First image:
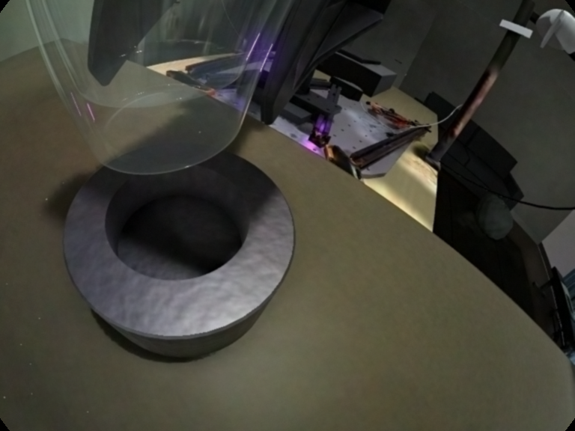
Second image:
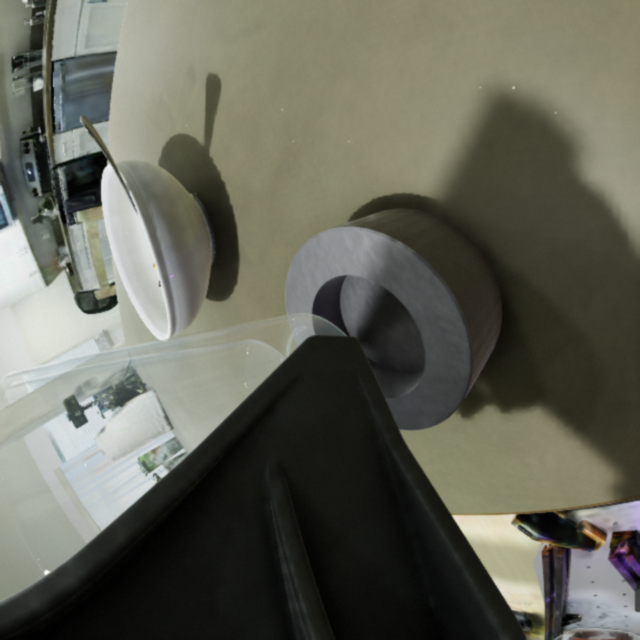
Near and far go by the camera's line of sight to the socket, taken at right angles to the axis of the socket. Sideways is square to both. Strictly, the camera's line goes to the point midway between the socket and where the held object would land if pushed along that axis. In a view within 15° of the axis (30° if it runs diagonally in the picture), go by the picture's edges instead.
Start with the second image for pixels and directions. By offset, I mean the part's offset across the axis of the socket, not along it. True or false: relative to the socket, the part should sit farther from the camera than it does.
True
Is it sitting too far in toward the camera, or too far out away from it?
Too far in toward the camera
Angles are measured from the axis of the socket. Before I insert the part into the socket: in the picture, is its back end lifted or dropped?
Lifted
